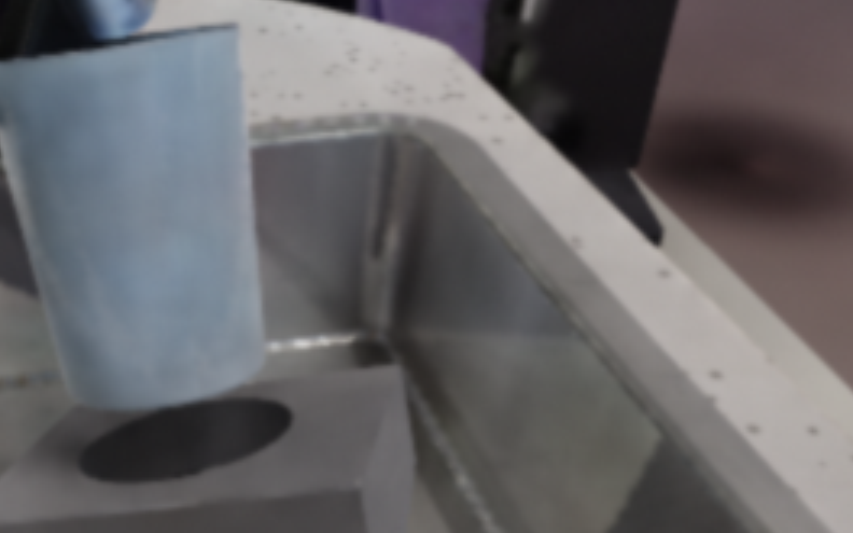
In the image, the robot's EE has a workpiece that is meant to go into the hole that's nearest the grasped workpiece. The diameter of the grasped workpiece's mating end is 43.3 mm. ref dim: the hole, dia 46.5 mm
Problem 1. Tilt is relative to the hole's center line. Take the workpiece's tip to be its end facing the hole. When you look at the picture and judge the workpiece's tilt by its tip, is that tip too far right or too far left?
The tip is too far left.

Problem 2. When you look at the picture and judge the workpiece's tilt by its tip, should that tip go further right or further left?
The tip should go further right.

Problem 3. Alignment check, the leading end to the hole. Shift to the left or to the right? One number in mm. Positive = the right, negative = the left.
1

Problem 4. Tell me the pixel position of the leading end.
(167, 375)

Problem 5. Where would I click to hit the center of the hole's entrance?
(185, 437)

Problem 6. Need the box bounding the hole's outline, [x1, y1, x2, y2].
[78, 398, 292, 483]

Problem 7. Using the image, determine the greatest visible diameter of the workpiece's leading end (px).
201 px

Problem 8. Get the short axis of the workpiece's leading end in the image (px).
62 px

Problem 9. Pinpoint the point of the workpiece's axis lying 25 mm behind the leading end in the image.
(146, 257)

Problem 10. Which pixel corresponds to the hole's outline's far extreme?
(177, 406)

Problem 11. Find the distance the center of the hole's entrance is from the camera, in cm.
23.8 cm

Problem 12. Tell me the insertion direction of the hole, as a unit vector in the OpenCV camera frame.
[0.20, 0.91, 0.37]

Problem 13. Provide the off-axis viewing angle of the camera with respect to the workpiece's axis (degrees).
72 degrees

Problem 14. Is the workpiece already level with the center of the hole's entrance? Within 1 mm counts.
No

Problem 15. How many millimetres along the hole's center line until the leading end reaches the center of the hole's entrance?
14 mm

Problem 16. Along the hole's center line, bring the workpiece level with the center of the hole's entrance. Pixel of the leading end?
(182, 437)
